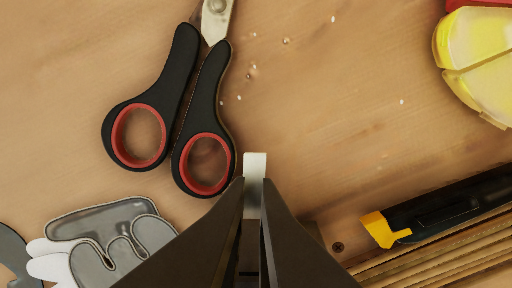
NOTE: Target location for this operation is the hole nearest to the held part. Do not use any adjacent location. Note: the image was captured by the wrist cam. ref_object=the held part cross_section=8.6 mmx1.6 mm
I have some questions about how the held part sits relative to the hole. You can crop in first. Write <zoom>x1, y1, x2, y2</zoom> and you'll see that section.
<zoom>120, 78, 330, 288</zoom>
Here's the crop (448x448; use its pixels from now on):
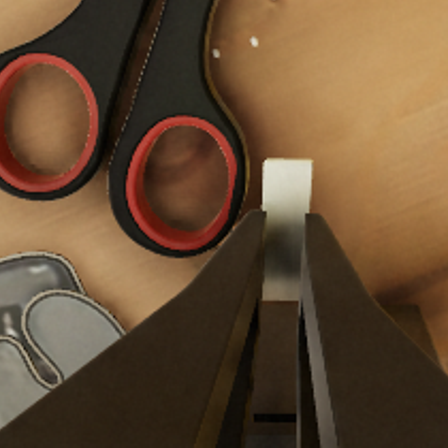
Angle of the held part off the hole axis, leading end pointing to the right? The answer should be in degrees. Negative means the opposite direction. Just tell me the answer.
-3
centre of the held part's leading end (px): [280, 298]
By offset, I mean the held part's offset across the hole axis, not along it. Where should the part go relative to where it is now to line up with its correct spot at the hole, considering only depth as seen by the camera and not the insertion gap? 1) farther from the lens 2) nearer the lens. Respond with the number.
2
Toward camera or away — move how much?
8.4 mm toward the camera.
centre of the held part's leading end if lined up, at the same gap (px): [276, 321]
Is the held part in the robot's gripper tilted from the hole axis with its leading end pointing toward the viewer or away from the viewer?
away
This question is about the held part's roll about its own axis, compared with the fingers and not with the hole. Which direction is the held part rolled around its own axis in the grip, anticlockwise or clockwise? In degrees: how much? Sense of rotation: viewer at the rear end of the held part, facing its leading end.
anticlockwise, 1°
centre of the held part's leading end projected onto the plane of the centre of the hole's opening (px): [282, 389]
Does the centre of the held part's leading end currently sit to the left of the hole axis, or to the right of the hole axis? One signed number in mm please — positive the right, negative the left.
0.9
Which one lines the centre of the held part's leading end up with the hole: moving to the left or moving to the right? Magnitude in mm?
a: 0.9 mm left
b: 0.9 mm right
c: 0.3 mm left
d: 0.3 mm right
a
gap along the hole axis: 19.5 mm
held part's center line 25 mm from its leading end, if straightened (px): [278, 172]
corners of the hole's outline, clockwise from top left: [253, 413], [303, 413], [303, 422], [252, 422]
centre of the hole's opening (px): [278, 417]
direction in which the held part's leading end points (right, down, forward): [-0.04, 0.90, 0.43]
